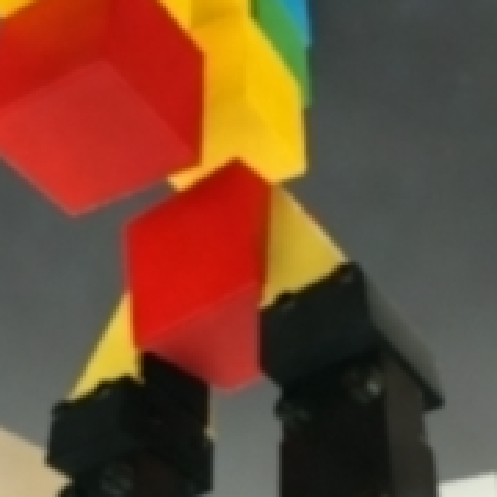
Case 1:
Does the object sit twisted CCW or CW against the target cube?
It sits twisted 8° CCW.

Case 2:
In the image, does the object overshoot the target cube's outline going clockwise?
No.

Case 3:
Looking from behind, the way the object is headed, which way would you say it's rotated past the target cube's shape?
Counterclockwise.

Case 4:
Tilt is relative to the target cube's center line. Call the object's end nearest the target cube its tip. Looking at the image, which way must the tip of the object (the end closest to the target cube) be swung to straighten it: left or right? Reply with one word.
right

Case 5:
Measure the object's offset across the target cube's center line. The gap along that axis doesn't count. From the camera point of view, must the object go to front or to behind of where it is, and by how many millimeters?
To behind, 4.3 mm

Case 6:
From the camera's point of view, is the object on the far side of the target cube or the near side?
The near side

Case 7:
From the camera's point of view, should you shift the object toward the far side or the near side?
The far side
